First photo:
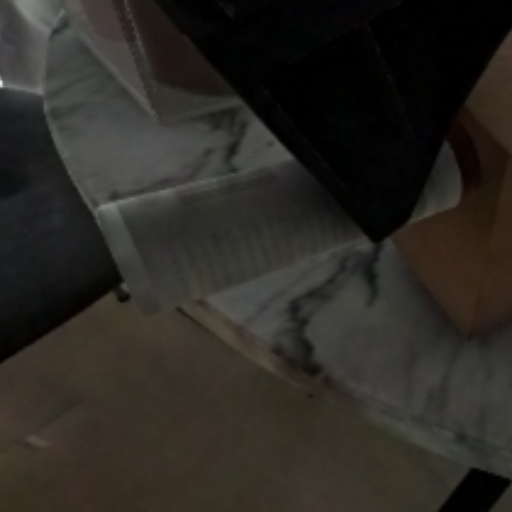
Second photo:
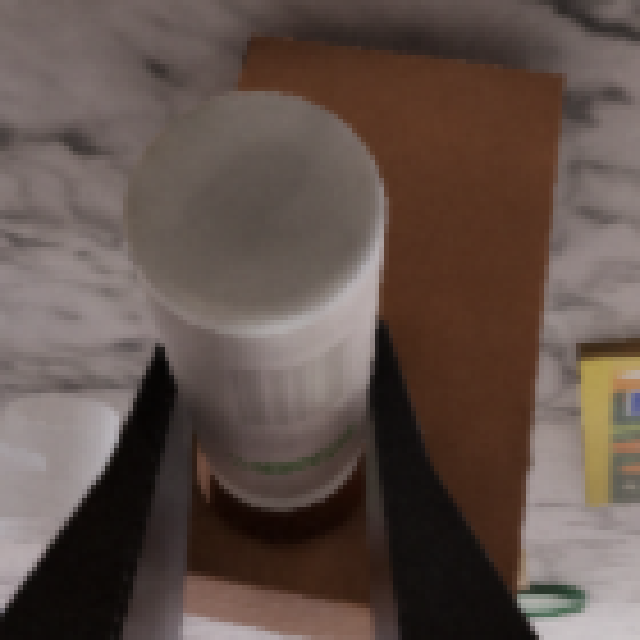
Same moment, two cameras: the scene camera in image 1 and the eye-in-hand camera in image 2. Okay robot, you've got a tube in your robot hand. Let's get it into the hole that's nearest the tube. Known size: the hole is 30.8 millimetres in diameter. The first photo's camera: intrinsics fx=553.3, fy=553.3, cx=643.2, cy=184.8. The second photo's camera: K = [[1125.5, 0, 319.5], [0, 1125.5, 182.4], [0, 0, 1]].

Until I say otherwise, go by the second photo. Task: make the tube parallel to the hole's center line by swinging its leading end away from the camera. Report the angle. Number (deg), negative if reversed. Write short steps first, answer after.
Leading end at (282, 426)
50 mm back along its center line: (268, 311)
If it were straight, that would be at (261, 303)
The difference has a component of 9.7 px toward the camera
At about 6.99 px/mm, that's 9.7 / 6.99 = 1.4 mm
Its tail end leans asin(1.4 / 50) = 2° that way, so its leading end points away from the camera
Final answer: -2
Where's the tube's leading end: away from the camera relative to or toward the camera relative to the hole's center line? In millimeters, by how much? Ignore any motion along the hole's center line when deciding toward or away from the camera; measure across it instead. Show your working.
The second photo: leading end at (282, 426), hole at (285, 453)
The first photo: leading end at (438, 167), hole at (454, 154)
Let g be the gap along the axis, d the offset away from the second photo's camera, and s the offset to the right in the second photo
s ≈ 0.3 mm
In the second photo it looks 4.5 mm out along the axis: 0.3 g + 0.95 d = 4.5
In the first photo it looks 6.3 mm out along the axis: 0.9 g + 0.21 d + 0.39 s = 6.3
Solving: g = 6.2 mm, d = 2.8 mm
Final answer: away, 2.8 mm
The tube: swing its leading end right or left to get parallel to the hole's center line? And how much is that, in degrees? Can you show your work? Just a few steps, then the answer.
Leading end at (282, 426)
50 mm back along its center line: (268, 311)
If it were straight, that would be at (261, 303)
The difference has a component of 5.7 px right
At about 7.67 px/mm, that's 5.7 / 7.67 = 0.7 mm
Its tail end leans asin(0.7 / 50) = 1° that way, so its leading end points left
Final answer: right, 1 degree
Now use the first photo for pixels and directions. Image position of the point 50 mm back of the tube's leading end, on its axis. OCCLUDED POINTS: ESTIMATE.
(271, 218)
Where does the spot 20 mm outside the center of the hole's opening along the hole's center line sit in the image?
(398, 173)
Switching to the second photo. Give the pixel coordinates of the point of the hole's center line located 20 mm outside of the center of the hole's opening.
(278, 415)
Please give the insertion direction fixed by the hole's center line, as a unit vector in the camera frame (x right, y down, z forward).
[0.03, 0.51, 0.86]
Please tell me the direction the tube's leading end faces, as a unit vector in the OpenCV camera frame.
[0.01, 0.49, 0.87]
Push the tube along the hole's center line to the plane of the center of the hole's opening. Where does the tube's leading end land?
(284, 437)
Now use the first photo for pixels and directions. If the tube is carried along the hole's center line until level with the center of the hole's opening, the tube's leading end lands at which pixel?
(455, 161)
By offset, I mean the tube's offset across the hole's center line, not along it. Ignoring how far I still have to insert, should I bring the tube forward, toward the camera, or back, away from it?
I should bring it forward.
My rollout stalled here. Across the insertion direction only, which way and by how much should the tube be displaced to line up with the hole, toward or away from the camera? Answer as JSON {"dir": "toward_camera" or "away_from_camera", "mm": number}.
{"dir": "toward_camera", "mm": 1.6}
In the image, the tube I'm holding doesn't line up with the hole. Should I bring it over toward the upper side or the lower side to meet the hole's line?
upper
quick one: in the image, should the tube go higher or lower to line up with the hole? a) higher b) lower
a
